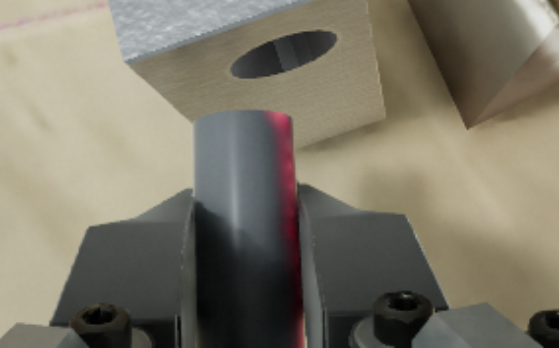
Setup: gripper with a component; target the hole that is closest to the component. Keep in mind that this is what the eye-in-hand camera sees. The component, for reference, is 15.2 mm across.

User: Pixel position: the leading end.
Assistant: (242, 122)
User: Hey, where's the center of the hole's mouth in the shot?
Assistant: (284, 55)
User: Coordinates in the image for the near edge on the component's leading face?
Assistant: (237, 110)
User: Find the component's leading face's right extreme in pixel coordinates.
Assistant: (293, 119)
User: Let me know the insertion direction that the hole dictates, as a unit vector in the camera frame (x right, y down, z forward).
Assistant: [-0.29, -0.87, 0.41]
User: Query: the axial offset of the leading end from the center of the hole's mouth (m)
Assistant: 0.009 m
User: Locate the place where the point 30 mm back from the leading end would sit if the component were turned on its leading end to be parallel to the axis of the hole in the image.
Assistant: (303, 324)
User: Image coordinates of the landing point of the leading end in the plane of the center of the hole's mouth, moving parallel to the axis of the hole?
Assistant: (225, 66)
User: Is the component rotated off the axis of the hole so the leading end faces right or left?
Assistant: right
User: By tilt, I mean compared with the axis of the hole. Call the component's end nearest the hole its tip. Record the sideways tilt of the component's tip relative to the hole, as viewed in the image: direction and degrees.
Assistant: Right, 14.6°
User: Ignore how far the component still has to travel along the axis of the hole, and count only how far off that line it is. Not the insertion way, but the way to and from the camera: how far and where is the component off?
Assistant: 4 mm too close to the camera
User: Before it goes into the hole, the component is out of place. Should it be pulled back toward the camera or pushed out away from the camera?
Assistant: Pushed out
